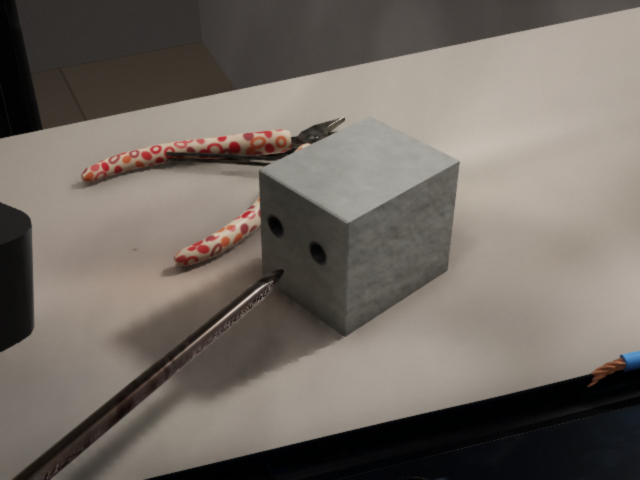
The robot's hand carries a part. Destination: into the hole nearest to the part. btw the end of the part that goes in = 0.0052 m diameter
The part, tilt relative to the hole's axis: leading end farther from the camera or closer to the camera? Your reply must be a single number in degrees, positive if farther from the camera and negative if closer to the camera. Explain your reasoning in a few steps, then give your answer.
If it were straight, the part would be seen about 59° from end-on
It's seen about 47° from end-on
Its back end leans 59 - 47 = 12° closer to the camera, so its leading end points farther from the camera
So: 12

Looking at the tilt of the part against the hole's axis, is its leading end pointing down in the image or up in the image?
Up

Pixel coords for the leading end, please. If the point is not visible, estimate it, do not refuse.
[282, 271]

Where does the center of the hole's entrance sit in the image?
[317, 253]

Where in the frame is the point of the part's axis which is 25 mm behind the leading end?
[227, 316]

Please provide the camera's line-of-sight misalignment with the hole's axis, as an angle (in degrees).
57

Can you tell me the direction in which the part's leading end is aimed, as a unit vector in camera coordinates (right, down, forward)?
[0.54, -0.45, 0.71]

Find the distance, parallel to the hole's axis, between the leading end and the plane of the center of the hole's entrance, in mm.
12.7 mm

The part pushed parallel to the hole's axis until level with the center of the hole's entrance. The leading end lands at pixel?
[315, 252]

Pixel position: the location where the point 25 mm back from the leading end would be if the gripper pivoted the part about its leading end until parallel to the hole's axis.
[211, 311]
